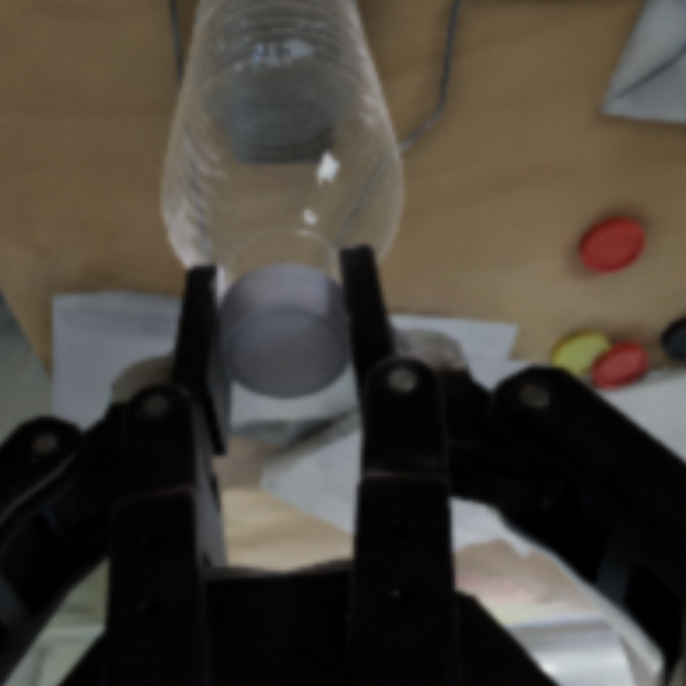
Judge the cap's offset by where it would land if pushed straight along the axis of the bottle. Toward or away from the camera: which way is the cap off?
Away from the camera
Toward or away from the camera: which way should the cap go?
Toward the camera
